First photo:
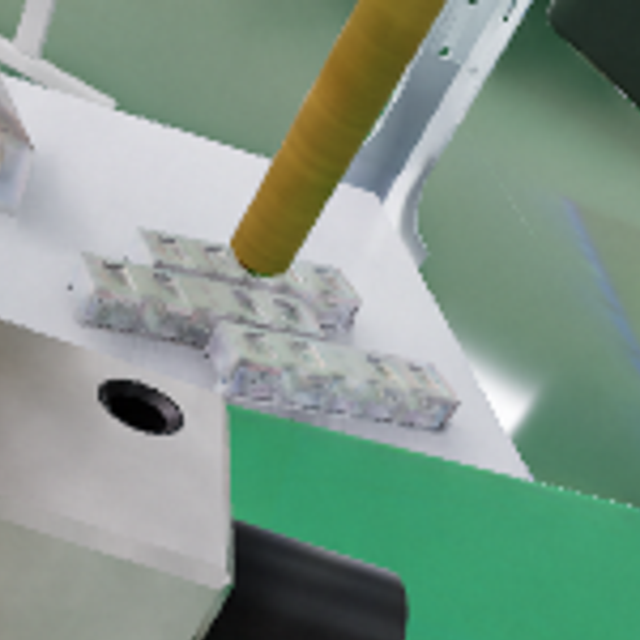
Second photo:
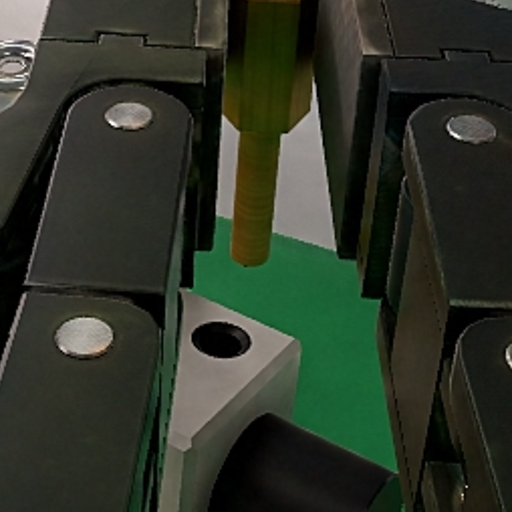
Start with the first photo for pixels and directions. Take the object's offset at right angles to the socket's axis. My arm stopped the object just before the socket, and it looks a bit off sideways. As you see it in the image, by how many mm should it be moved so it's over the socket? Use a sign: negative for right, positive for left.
+3.5 mm
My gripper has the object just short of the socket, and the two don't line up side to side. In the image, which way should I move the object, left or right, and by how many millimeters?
Left, 3.5 mm
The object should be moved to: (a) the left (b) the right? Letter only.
a
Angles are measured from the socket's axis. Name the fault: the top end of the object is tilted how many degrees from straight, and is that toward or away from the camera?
6.6 degrees toward the camera
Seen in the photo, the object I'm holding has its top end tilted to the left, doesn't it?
No
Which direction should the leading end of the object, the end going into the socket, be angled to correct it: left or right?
right
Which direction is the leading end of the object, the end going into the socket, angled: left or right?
left
